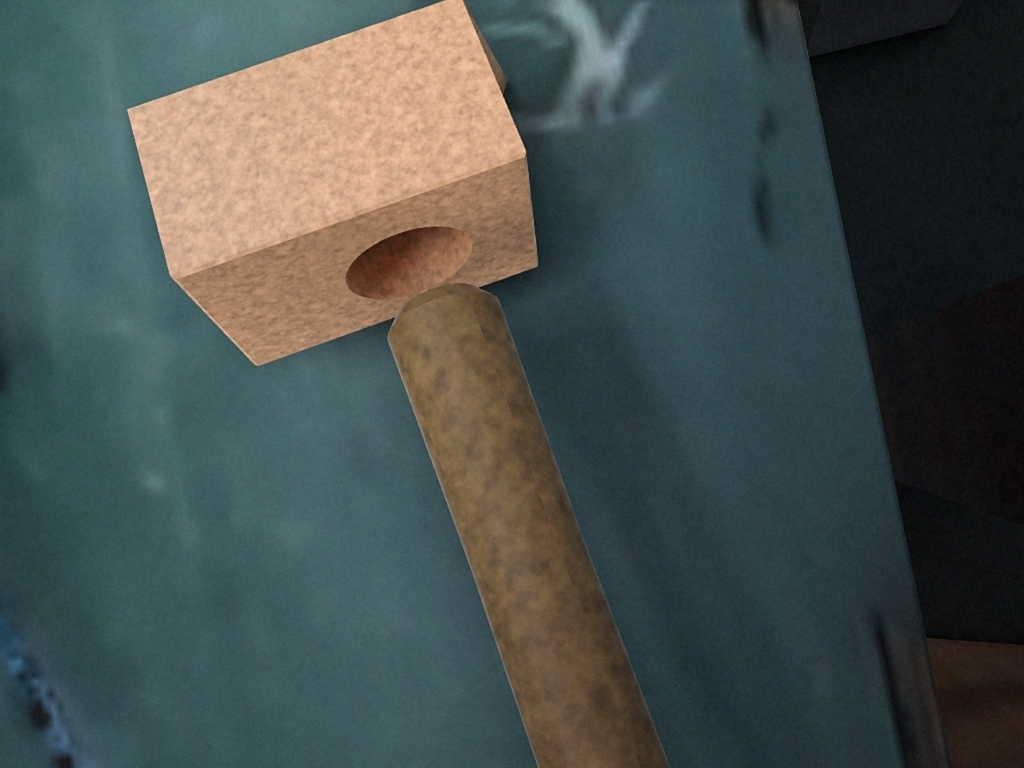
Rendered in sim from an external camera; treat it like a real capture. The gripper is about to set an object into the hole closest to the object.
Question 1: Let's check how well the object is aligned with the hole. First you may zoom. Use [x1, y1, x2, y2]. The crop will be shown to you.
[20, 60, 640, 680]
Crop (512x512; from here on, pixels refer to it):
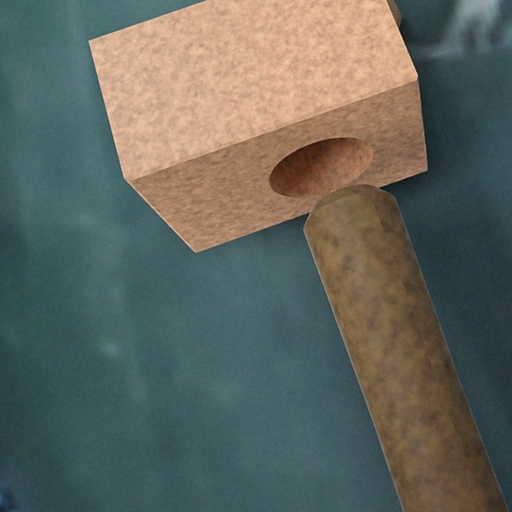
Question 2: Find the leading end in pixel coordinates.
(345, 202)
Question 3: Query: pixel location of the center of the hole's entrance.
(321, 168)
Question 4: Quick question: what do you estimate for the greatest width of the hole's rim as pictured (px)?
109 px
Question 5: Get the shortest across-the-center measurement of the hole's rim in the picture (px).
51 px
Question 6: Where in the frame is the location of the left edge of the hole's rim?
(270, 186)
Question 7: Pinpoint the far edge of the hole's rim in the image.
(330, 191)
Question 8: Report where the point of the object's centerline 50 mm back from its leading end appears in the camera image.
(434, 446)
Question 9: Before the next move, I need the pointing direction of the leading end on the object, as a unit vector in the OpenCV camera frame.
[-0.34, -0.89, 0.31]
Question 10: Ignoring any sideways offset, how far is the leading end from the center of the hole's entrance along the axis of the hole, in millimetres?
8.9 mm
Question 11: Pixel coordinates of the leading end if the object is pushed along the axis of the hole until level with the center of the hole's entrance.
(331, 164)
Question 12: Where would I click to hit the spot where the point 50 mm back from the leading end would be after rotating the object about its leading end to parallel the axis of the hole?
(432, 446)
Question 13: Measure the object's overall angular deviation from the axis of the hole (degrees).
1°
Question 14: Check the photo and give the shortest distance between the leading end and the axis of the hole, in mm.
2.1 mm
